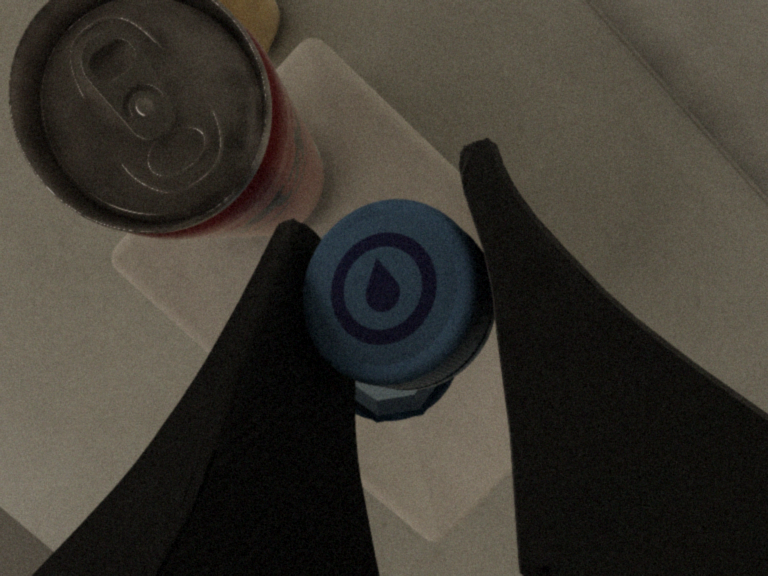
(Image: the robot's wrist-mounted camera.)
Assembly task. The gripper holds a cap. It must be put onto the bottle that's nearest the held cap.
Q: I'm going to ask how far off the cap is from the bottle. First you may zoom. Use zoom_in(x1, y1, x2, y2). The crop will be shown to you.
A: zoom_in(250, 40, 690, 480)
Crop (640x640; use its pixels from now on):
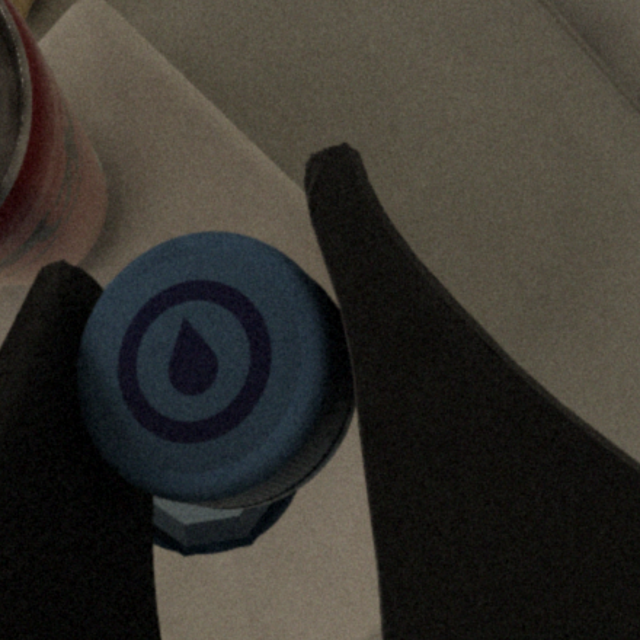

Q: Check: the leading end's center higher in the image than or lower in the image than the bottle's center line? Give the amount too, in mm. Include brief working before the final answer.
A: Leading end at (233,381), bottle at (204,471)
Gap along the axis ≈ 12.0 mm
Pushed straight on, it lands at (225,369)
Its miss has a component of 101.4 px up in the image
Scale that way ≈ 7.0 px/mm
Offset = 101.4 / 7.0 = 14.5 mm
Final answer: higher, 14.5 mm

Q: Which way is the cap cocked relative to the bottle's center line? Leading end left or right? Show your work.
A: Leading end at (233,381)
10 mm back along its center line: (203,365)
If it were straight, that would be at (241,393)
The difference has a component of 37.9 px left
At about 8.91 px/mm, that's 37.9 / 8.91 = 4.3 mm
Its tail end leans asin(4.3 / 10) = 25° that way, so its leading end points right
Final answer: right

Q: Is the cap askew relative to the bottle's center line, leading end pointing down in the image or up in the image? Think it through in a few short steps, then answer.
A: Leading end at (233,381)
10 mm back along its center line: (203,365)
If it were straight, that would be at (241,393)
The difference has a component of 25.7 px up in the image
At about 8.85 px/mm, that's 25.7 / 8.85 = 2.9 mm
Its tail end leans asin(2.9 / 10) = 17° that way, so its leading end points down in the image
Final answer: down
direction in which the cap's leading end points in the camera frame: [0.39, 0.20, 0.90]
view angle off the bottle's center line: 15 degrees
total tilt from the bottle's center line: 31 degrees
